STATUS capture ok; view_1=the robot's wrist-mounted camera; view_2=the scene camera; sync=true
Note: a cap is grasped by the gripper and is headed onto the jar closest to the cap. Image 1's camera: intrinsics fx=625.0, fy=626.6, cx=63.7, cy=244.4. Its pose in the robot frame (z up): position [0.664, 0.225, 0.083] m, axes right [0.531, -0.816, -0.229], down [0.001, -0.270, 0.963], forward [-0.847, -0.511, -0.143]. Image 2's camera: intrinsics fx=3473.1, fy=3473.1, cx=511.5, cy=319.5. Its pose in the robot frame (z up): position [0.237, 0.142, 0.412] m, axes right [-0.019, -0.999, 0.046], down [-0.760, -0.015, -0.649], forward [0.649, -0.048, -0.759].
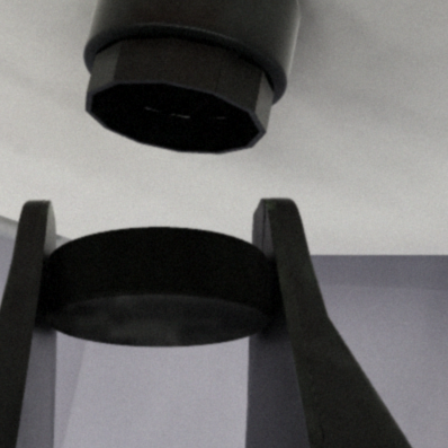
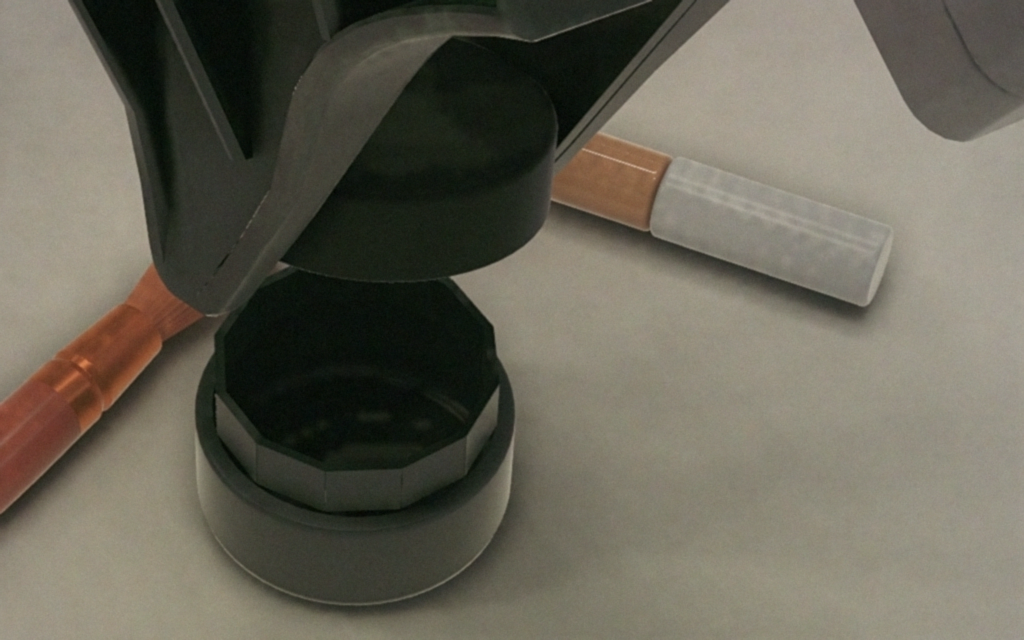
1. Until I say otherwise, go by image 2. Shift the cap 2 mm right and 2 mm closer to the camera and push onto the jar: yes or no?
No. That move goes the wrong way. Swing the cap's tail end 16° closer to the camera, pivoting on its leading end. Shift the cap 2 mm left and 2 mm closer to the camera. Then guide it straight on.
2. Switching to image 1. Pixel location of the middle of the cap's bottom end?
[154, 266]
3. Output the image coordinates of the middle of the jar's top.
[171, 121]
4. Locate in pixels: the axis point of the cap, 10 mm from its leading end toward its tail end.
[155, 310]
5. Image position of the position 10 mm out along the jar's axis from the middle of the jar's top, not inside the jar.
[162, 162]
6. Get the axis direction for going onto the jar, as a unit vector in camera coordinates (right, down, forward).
[0.23, -0.96, 0.14]
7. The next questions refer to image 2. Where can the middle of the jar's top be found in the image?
[355, 359]
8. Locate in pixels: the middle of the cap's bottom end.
[376, 190]
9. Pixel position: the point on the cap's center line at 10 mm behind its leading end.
[380, 127]
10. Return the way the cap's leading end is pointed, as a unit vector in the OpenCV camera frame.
[-0.08, 0.83, 0.55]
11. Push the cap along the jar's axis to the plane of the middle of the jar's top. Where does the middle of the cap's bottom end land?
[372, 348]
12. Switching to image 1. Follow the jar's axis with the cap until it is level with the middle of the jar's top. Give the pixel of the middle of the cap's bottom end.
[185, 123]
